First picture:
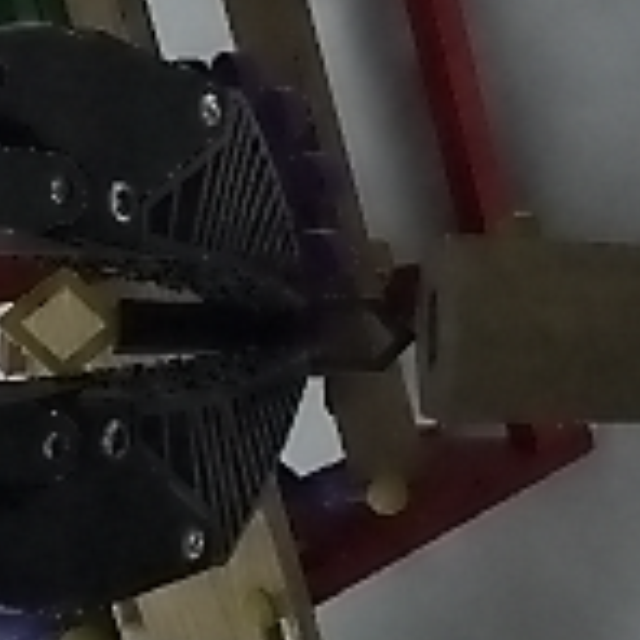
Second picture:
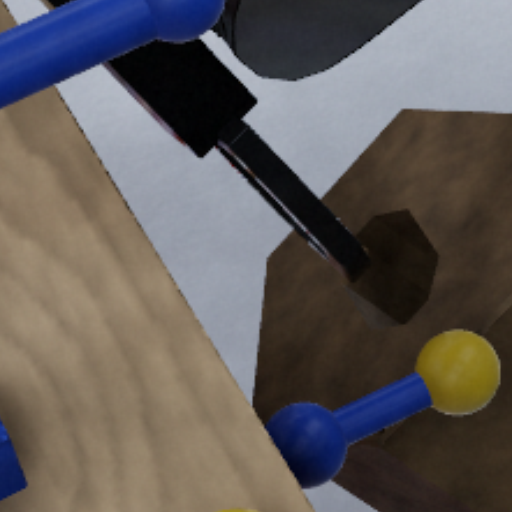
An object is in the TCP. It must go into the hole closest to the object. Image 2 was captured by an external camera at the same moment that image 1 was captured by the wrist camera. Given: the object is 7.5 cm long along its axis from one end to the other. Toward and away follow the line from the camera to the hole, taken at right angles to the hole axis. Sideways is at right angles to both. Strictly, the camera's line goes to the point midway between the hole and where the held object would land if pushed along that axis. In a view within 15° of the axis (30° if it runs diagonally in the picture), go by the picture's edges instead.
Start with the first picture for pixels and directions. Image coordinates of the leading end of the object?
(415, 337)
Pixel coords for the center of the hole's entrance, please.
(432, 329)
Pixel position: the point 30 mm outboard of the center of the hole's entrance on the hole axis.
(280, 326)
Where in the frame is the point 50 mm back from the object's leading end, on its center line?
(153, 328)
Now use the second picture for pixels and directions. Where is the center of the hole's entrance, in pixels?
(389, 269)
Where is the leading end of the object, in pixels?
(362, 273)
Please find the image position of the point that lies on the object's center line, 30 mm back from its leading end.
(183, 86)
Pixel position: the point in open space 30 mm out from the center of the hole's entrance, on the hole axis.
(179, 119)
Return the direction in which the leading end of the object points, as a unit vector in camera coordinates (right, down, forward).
[0.55, 0.62, 0.57]
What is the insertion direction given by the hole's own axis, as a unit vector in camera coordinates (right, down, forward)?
[0.66, 0.50, 0.57]
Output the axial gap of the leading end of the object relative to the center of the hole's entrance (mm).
3 mm
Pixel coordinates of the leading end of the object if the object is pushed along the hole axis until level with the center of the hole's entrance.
(383, 289)
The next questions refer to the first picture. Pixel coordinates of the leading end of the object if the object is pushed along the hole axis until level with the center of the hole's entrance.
(430, 337)
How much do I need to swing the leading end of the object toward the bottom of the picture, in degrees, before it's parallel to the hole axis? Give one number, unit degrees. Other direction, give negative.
-1
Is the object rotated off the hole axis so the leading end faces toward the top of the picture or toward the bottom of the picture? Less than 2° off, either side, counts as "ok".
ok
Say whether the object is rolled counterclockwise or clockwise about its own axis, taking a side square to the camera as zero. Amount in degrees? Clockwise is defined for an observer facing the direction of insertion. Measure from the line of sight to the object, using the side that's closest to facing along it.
Can't tell exactly from this view: probably between 3° counterclockwise and 31° counterclockwise. I'd look again from closer, or from another side.
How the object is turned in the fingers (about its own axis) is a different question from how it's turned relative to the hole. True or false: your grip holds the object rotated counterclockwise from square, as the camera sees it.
True
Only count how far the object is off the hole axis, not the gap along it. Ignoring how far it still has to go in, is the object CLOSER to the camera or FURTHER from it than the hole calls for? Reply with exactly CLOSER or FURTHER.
FURTHER
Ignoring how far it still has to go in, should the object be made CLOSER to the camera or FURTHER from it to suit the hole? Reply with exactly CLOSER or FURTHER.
CLOSER
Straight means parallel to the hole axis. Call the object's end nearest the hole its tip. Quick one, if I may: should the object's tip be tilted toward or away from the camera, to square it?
Toward
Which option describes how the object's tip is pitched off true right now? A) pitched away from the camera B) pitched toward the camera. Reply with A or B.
A
